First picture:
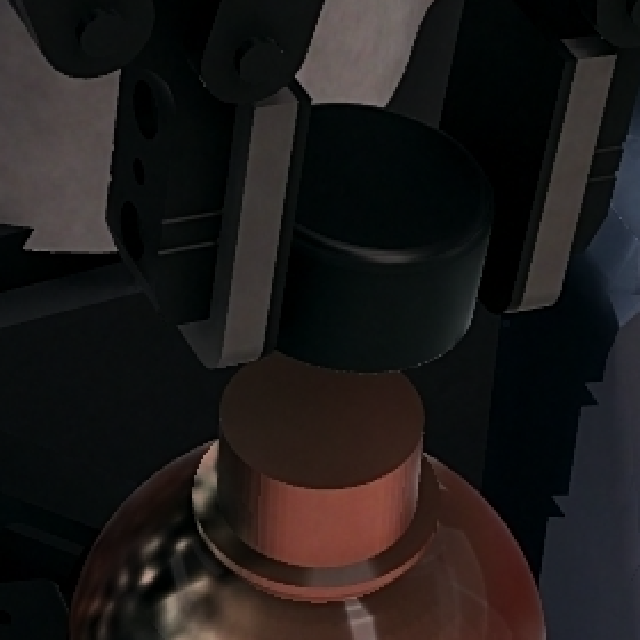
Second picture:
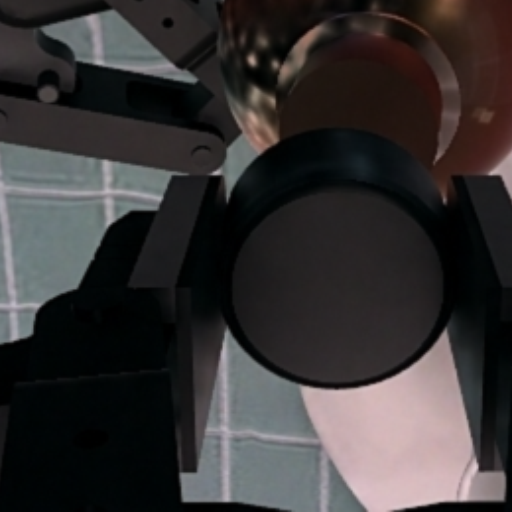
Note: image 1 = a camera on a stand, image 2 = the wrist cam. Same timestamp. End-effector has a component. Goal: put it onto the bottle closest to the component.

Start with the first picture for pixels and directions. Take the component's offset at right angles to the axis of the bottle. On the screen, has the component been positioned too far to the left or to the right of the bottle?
It has been positioned too far to the right.
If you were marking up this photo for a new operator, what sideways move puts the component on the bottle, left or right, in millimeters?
Left, 1.5 mm
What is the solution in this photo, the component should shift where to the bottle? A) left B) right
A
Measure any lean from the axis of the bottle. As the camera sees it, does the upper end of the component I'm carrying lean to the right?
Yes
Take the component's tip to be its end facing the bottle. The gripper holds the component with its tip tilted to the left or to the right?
The tip is tilted to the left.
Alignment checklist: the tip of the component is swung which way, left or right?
left
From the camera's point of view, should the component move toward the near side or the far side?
Toward the far side.
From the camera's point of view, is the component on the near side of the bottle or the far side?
The near side.
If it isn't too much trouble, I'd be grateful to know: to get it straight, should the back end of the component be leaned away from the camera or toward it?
Toward
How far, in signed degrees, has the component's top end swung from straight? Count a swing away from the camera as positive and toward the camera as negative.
+5°
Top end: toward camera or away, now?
away
